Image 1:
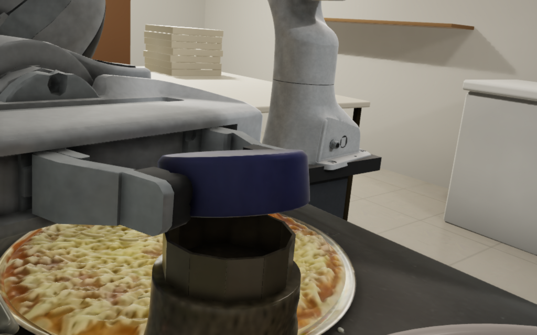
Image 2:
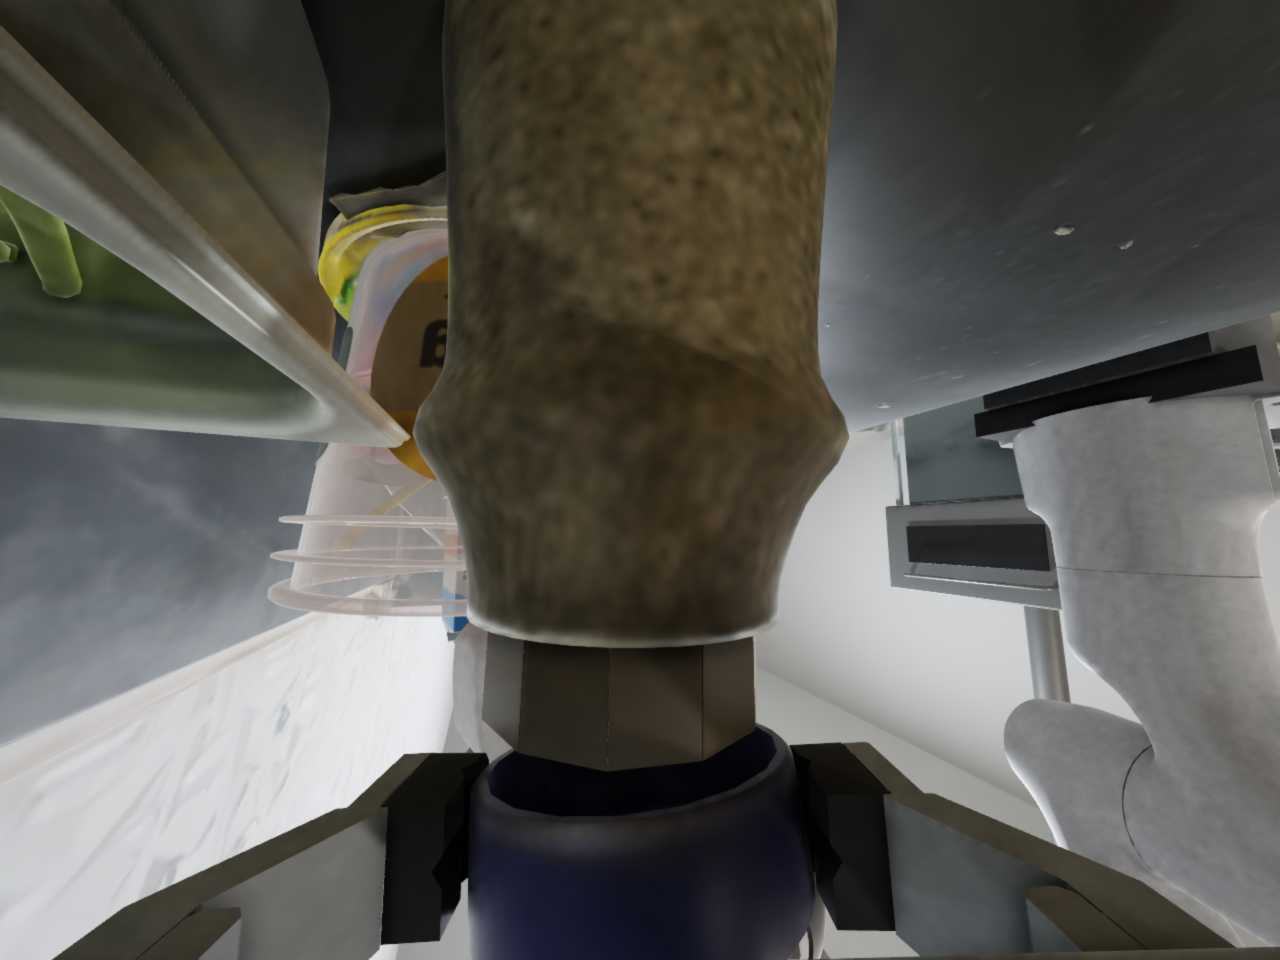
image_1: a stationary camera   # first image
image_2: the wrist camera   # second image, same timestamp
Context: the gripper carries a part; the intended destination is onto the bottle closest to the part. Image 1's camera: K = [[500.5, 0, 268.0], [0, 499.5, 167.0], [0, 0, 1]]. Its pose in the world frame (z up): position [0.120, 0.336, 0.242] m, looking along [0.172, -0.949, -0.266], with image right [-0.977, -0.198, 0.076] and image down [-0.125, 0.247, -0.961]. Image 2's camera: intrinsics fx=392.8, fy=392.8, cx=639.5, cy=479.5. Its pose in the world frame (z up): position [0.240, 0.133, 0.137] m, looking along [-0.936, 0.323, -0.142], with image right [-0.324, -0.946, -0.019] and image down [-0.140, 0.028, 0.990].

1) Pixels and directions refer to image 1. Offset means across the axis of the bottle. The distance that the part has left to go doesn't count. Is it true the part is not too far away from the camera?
No

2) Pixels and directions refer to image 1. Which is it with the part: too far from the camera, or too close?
Too far from the camera, 2 mm.

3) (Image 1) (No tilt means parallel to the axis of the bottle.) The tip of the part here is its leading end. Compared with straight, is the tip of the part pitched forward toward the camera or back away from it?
The tip is pitched forward toward the camera.
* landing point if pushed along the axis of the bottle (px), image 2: (635, 693)

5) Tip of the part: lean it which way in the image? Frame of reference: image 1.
Left

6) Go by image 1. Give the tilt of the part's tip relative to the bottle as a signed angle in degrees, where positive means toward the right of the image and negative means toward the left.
+5.8°
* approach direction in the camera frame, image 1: [-0.08, 0.96, 0.27]
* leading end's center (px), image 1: (235, 204)
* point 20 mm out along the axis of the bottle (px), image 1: (233, 181)

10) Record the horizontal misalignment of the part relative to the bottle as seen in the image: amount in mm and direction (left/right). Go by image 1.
1 mm right
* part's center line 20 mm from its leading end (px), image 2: (644, 883)
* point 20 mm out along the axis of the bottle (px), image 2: (620, 807)
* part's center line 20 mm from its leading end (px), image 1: (233, 152)
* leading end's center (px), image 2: (634, 749)
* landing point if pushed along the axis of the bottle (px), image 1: (233, 229)
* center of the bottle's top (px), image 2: (623, 693)
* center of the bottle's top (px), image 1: (230, 230)

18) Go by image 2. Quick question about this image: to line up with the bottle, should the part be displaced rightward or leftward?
It should be displaced leftward.

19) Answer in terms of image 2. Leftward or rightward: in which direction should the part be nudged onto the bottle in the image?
Leftward
